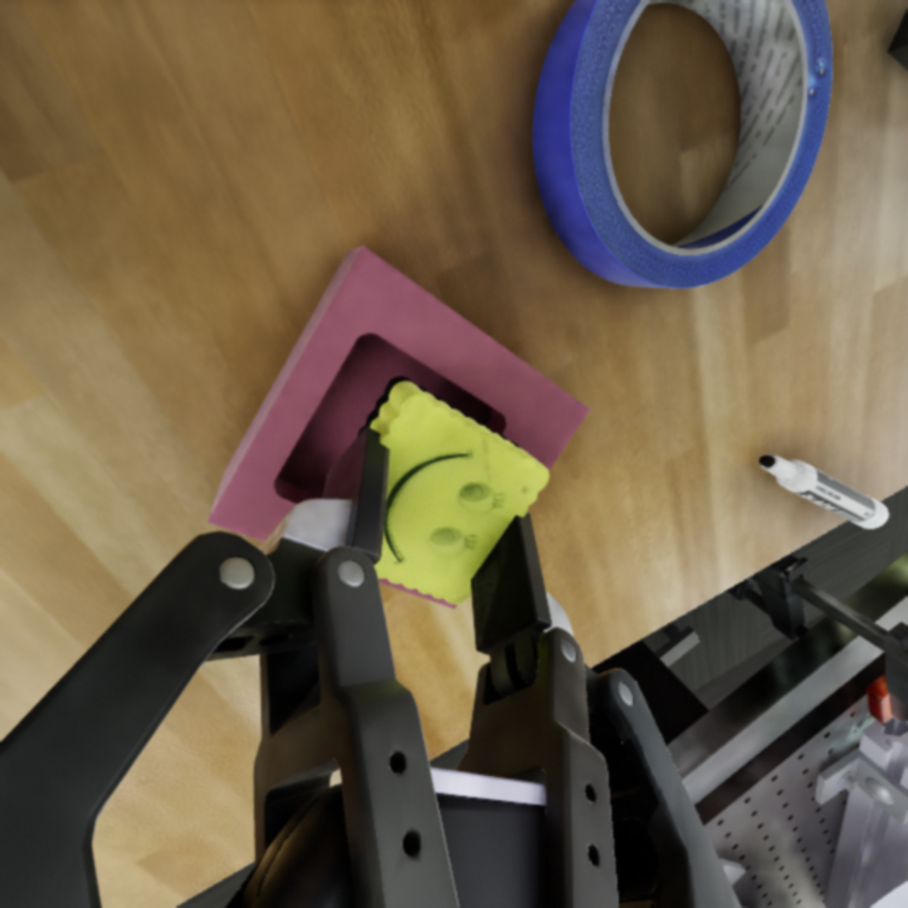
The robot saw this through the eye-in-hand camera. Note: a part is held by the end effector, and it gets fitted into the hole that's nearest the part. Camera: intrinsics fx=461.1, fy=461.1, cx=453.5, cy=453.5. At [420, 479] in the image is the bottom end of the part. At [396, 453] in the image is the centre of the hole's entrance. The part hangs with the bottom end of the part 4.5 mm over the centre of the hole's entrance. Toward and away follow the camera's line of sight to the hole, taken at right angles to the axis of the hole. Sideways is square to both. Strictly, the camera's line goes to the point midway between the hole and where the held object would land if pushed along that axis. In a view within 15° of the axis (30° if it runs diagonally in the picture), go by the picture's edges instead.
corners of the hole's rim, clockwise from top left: [364, 326], [511, 419], [422, 554], [267, 492]
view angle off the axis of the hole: 23.9°
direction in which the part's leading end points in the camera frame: [-0.32, -0.36, 0.88]
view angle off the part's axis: 28.8°
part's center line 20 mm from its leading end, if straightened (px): [438, 508]
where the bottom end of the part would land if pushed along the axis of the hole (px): [417, 474]
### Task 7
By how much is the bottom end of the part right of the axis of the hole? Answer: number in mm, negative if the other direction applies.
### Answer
2.3
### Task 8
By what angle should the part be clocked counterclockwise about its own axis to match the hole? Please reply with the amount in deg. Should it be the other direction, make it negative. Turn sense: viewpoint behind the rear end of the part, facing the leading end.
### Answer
0.0
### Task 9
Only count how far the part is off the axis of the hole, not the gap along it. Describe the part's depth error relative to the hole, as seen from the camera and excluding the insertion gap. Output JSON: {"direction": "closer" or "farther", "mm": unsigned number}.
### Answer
{"direction": "farther", "mm": 9.8}
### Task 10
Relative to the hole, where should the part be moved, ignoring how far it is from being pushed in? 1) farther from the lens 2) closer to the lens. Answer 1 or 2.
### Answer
2
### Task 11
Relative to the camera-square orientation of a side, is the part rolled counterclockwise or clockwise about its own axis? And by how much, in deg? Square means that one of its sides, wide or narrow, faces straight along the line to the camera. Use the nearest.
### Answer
counterclockwise, 28.9°
